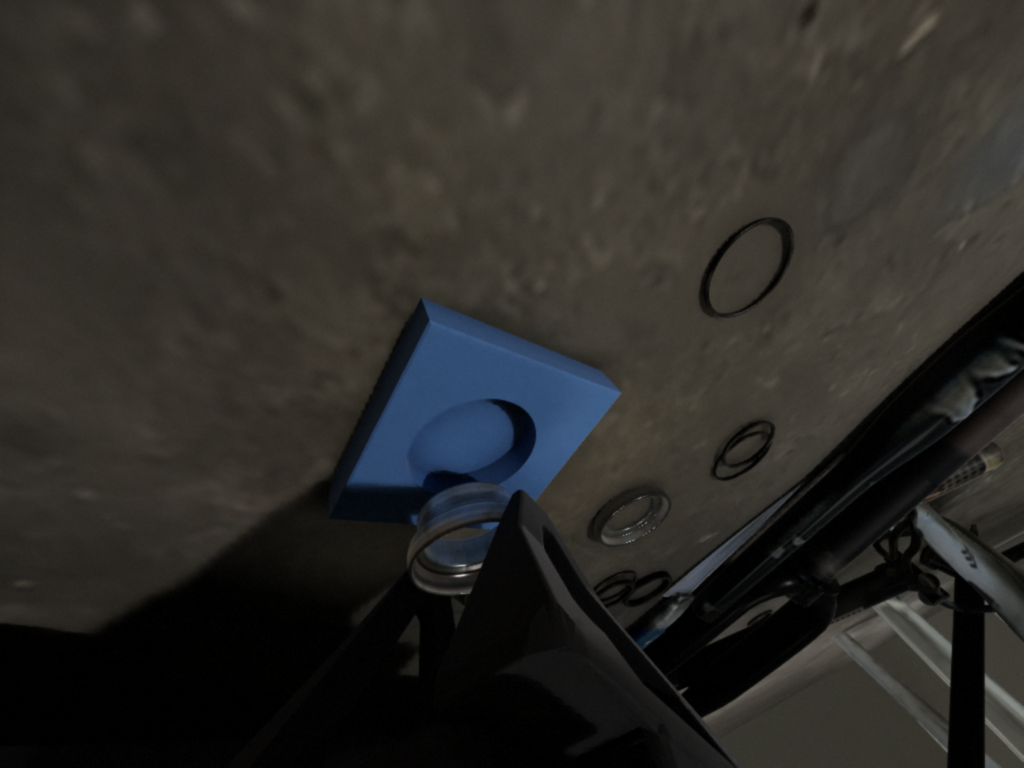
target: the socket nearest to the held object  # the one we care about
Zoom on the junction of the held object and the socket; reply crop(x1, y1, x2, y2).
crop(350, 330, 660, 640)
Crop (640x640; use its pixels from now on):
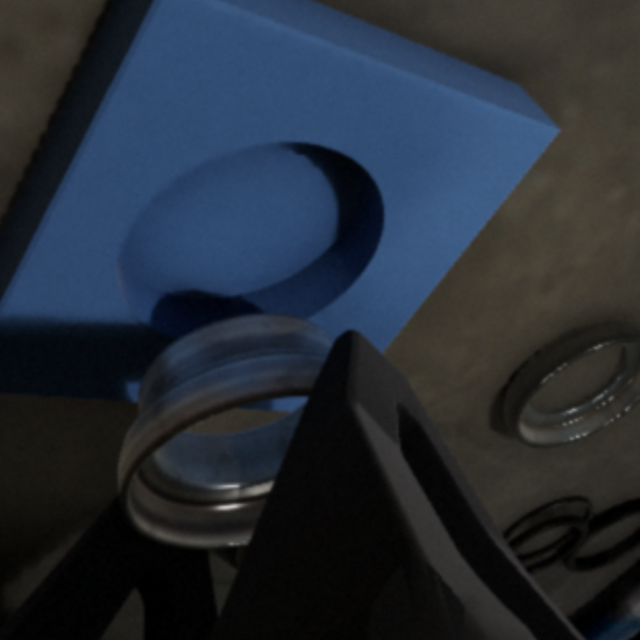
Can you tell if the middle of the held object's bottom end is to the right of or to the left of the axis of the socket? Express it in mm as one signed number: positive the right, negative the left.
-8.9
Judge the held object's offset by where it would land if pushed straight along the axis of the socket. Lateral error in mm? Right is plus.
-8.9 mm
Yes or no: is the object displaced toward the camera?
No
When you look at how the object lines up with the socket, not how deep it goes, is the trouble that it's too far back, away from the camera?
Yes
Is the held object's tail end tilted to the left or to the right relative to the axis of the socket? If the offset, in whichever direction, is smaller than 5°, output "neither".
neither
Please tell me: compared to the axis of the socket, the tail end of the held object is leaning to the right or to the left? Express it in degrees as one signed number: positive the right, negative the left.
-4
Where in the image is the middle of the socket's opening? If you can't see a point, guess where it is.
[257, 250]
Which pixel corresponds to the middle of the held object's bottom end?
[241, 379]
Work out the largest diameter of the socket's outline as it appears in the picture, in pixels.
278 px
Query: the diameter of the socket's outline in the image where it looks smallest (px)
186 px
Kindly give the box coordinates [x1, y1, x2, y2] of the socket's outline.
[117, 142, 384, 342]
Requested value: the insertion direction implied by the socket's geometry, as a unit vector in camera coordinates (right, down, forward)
[-0.33, -0.58, 0.75]
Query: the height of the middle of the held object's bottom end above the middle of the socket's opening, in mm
8.9 mm
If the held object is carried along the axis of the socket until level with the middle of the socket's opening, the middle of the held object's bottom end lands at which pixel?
[229, 337]
